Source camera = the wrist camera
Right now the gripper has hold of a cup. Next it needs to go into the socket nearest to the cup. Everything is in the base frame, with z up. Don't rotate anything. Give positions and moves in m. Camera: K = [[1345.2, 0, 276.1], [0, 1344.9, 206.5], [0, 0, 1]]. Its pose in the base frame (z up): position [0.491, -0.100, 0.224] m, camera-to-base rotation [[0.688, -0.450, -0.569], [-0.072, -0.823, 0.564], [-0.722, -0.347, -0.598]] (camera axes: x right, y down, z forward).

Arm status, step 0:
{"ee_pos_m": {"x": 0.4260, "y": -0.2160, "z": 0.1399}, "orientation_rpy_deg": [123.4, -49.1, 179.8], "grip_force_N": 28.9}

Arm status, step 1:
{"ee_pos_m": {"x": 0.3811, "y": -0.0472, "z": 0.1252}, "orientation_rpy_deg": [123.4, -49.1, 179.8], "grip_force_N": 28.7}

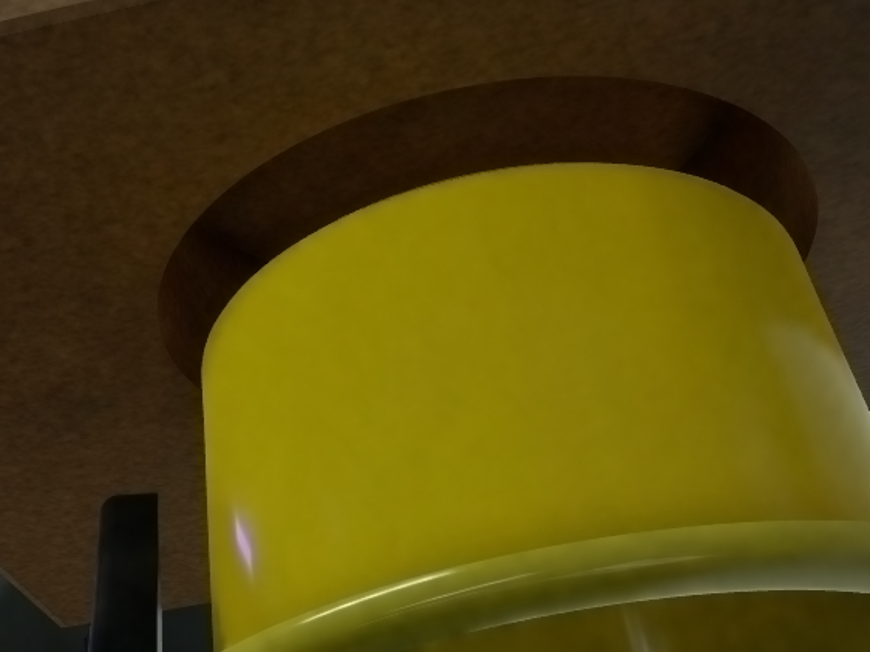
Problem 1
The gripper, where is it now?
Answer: {"x": 0.3811, "y": -0.0472, "z": 0.1252}
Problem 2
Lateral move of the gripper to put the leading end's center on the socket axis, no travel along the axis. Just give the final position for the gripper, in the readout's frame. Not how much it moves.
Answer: {"x": 0.3828, "y": -0.0471, "z": 0.1283}
